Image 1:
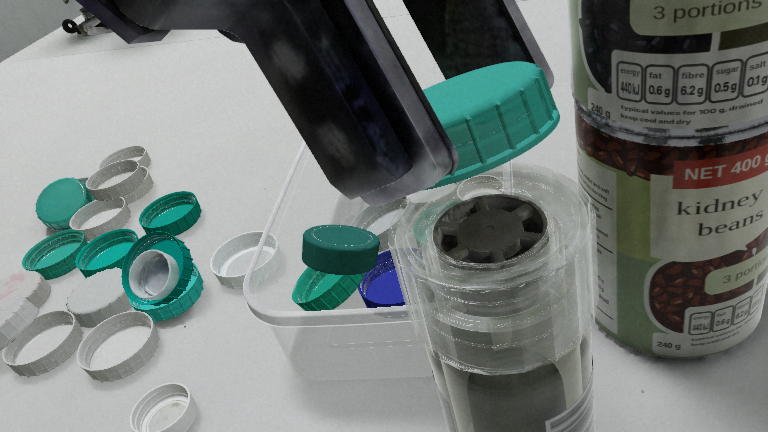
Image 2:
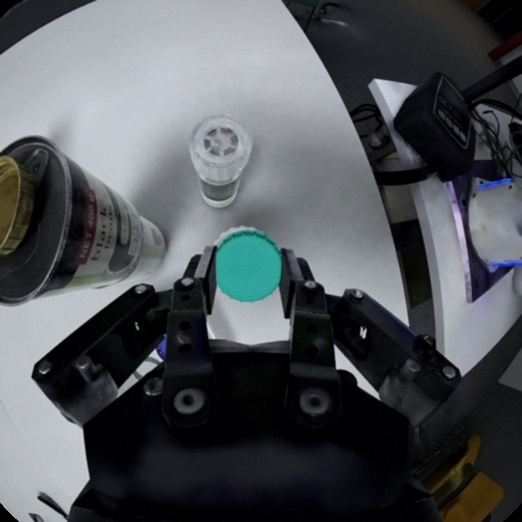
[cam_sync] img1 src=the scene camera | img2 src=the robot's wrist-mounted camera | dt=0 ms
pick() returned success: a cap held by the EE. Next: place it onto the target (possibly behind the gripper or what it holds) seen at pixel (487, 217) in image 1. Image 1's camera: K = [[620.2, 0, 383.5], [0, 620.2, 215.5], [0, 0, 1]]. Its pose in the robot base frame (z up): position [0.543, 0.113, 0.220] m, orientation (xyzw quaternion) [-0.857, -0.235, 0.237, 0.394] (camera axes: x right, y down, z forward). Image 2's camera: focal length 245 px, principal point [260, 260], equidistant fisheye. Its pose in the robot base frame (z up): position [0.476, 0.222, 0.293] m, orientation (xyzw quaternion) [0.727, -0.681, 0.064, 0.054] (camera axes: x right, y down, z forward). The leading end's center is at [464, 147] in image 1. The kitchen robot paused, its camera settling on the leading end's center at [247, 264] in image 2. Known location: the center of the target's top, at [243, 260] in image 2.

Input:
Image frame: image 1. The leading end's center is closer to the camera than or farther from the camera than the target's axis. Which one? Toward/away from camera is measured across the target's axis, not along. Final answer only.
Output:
Farther
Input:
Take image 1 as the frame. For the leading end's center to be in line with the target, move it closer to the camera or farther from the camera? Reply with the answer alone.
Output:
Closer
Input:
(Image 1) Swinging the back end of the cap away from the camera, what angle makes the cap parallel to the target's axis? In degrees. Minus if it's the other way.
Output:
-14
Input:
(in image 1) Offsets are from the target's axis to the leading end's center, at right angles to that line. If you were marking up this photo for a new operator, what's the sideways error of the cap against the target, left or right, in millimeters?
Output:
Left, 2.4 mm
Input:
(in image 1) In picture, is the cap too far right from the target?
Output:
No
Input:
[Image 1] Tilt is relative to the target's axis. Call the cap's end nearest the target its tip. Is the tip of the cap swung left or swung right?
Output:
It's swung right.
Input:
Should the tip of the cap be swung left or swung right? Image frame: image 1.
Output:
It should be swung left.
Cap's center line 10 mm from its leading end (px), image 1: [448, 103]
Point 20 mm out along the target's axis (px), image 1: [475, 142]
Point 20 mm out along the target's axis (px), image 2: [247, 260]
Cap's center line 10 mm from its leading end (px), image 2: [247, 269]
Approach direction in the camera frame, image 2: [-0.17, 0.01, 0.99]
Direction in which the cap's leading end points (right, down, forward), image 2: [-0.05, -0.27, 0.96]
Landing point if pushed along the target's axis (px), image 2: [244, 264]
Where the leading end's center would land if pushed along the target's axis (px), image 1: [476, 217]
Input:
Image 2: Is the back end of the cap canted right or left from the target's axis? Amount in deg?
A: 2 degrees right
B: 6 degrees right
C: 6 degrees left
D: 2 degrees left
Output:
C
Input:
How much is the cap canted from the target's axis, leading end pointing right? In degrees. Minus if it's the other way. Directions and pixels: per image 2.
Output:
6
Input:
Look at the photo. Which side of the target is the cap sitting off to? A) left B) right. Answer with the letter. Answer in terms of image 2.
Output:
B
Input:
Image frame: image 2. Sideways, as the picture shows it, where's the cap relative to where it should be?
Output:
Too far right
